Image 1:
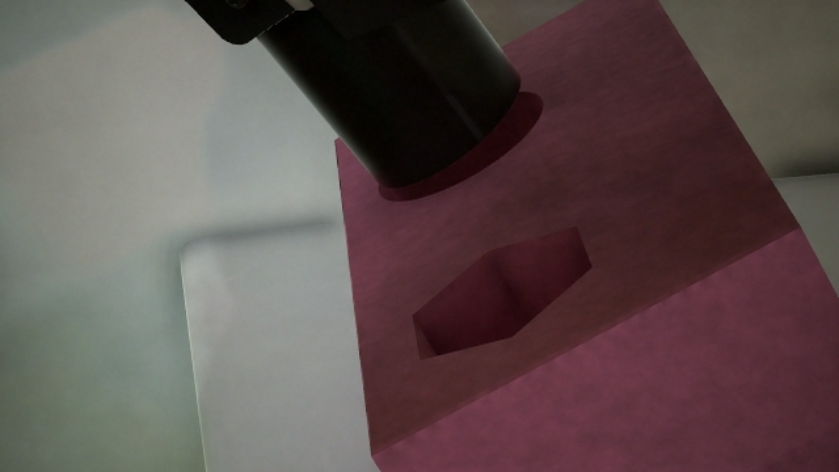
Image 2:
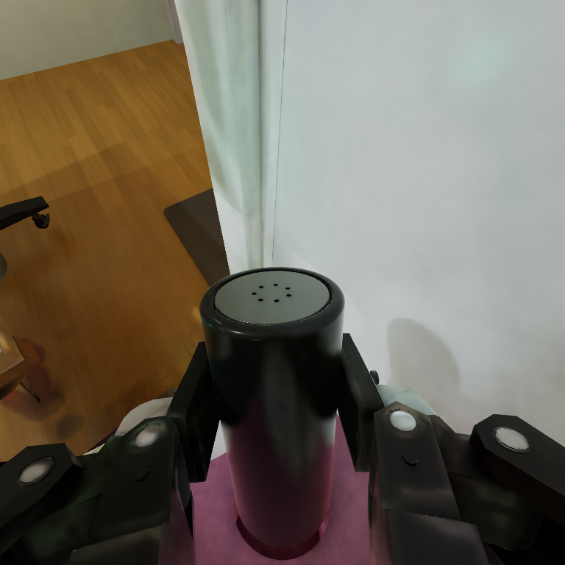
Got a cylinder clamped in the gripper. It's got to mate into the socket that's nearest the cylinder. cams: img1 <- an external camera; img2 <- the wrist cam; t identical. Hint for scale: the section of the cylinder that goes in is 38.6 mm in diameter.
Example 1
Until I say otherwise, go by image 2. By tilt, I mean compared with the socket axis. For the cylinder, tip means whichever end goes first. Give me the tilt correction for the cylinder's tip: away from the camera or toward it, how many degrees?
Away from the camera, 4°
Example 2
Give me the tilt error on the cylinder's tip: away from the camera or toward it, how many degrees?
Toward the camera, 4°
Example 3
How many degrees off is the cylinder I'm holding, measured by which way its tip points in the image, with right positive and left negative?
6°
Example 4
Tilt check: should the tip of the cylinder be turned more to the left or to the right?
left
